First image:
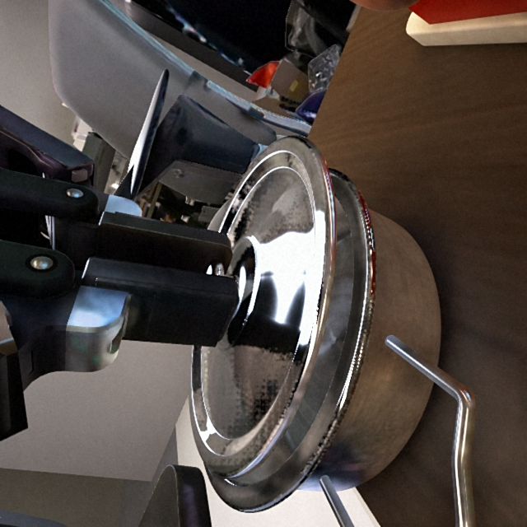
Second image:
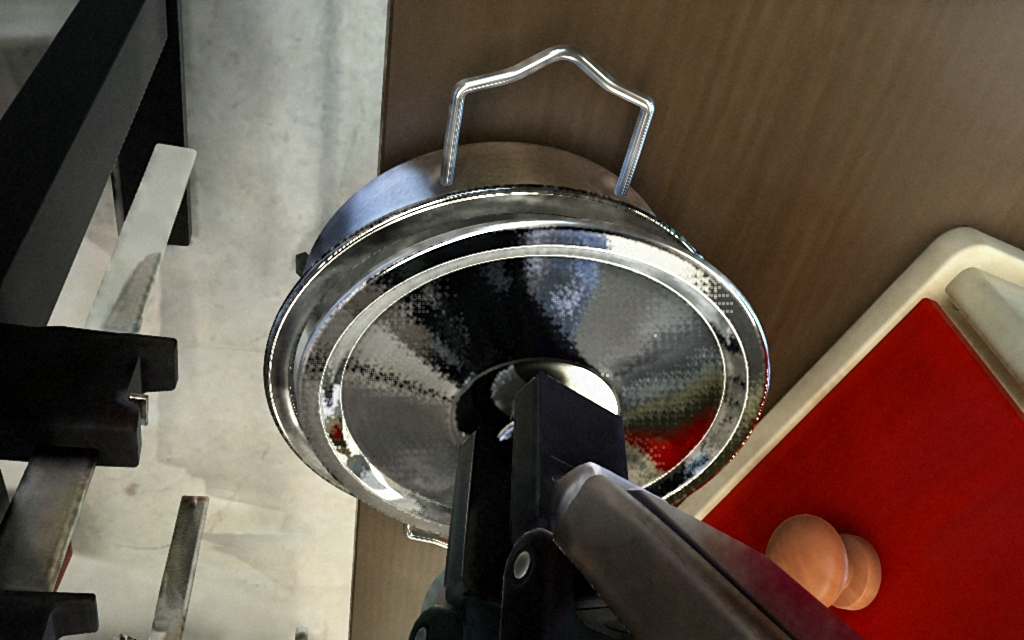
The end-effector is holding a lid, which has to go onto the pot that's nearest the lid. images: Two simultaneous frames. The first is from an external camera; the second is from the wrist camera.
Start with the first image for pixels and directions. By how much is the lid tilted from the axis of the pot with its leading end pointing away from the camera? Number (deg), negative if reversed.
0
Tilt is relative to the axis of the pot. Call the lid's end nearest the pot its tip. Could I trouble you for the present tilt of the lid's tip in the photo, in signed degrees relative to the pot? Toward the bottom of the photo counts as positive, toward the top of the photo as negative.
-5°
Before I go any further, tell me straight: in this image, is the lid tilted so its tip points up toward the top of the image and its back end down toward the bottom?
Yes
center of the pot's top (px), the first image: (257, 317)
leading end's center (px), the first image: (244, 294)
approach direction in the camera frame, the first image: [0.88, 0.32, 0.36]
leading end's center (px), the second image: (533, 404)
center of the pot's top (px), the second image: (503, 386)
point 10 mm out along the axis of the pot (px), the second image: (509, 421)
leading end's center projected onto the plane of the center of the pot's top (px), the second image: (529, 382)
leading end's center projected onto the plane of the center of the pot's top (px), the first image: (262, 300)
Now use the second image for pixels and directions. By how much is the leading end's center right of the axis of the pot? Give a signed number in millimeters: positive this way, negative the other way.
5.6
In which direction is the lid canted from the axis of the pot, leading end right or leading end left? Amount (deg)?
5° right
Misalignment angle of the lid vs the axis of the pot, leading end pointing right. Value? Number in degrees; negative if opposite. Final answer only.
5
